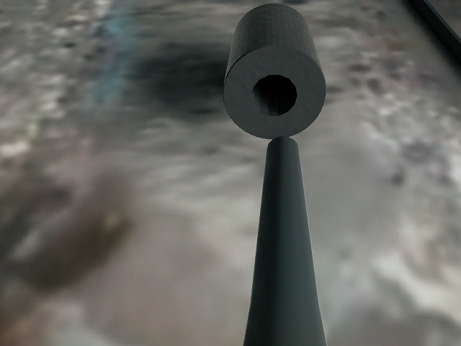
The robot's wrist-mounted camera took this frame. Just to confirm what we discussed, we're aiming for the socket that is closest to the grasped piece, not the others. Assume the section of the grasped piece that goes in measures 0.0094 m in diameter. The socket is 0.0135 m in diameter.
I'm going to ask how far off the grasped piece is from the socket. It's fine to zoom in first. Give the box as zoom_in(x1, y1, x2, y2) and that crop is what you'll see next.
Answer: zoom_in(100, 0, 370, 270)
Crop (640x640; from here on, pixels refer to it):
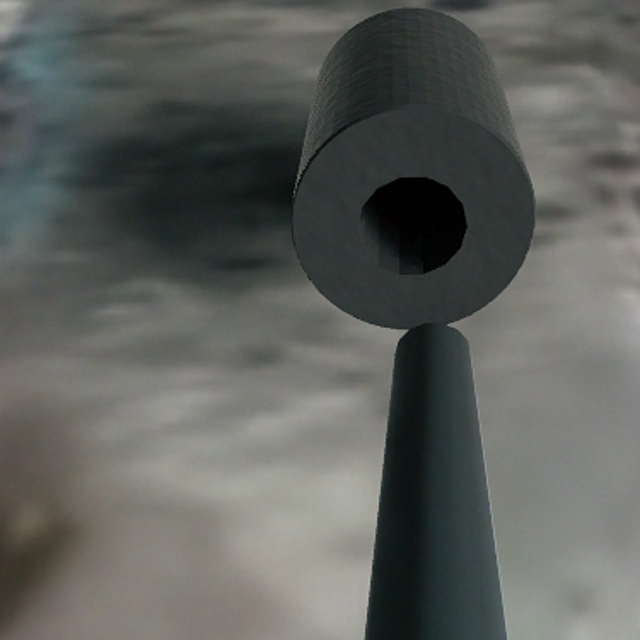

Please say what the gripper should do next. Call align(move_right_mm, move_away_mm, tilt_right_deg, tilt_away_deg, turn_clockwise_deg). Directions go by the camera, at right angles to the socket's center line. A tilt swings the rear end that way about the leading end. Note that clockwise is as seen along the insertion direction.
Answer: align(-1.5, -0.5, 2, -4, 0)
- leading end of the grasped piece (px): [432, 353]
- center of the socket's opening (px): [412, 227]
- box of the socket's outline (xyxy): [357, 177, 466, 274]
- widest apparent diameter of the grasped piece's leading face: 77 px
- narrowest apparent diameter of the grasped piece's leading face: 60 px
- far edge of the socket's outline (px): [415, 275]
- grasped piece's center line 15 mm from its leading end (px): [434, 454]
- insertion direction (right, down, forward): [0.07, -0.59, 0.80]
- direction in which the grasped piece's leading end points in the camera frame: [0.09, -0.64, 0.76]
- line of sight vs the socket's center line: 25 degrees
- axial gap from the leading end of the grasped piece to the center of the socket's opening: 0.0284 m
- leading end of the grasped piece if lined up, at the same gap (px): [417, 350]
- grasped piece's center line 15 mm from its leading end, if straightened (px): [439, 445]
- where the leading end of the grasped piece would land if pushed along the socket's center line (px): [424, 229]
